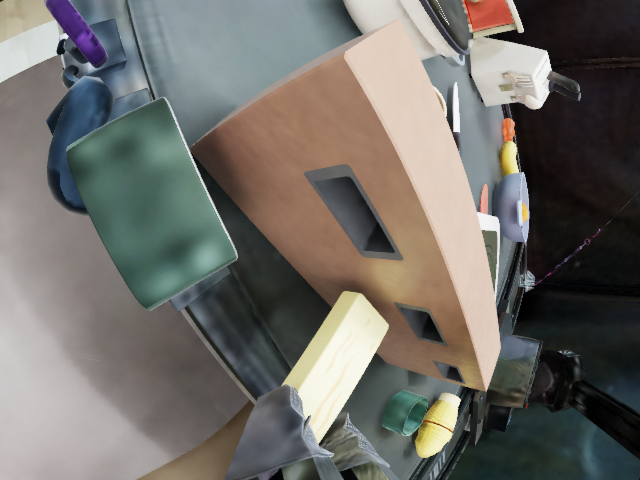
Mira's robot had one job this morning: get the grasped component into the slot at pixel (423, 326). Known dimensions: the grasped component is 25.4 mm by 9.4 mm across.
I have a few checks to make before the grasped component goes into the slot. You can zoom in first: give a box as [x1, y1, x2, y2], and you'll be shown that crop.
[180, 170, 490, 480]
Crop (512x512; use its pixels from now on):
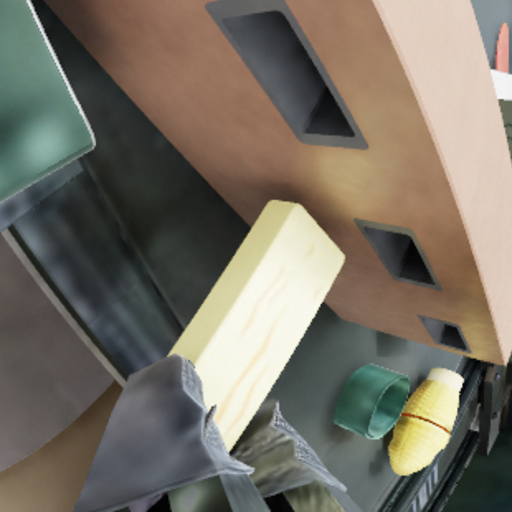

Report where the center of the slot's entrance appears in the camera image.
[401, 258]

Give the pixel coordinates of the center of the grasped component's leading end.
[310, 228]

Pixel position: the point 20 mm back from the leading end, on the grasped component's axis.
[270, 296]

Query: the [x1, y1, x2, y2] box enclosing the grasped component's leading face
[270, 196, 347, 257]

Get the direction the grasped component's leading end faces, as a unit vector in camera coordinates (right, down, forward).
[0.53, -0.73, 0.43]

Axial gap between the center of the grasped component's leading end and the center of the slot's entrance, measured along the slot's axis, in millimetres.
5.8 mm

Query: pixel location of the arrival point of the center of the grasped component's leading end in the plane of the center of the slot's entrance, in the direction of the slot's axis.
[320, 208]

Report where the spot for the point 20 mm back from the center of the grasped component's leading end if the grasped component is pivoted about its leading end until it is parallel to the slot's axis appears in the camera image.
[272, 298]

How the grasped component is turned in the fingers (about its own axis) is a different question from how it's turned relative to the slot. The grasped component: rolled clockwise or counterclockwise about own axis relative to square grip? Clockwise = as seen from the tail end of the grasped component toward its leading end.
counterclockwise

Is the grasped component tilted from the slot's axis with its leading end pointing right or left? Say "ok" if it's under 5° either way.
ok

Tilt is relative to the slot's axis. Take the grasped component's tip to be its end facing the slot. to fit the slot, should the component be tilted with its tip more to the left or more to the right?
left

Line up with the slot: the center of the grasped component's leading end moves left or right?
right

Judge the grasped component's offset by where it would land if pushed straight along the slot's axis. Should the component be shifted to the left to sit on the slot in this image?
No

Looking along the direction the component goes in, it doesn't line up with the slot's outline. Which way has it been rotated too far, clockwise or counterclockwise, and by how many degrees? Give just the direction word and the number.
counterclockwise 6

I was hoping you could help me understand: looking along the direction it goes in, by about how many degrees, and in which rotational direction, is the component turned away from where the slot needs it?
6° counterclockwise

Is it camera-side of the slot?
Yes.

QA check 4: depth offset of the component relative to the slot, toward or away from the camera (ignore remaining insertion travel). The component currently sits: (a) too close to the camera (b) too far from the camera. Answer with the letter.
a
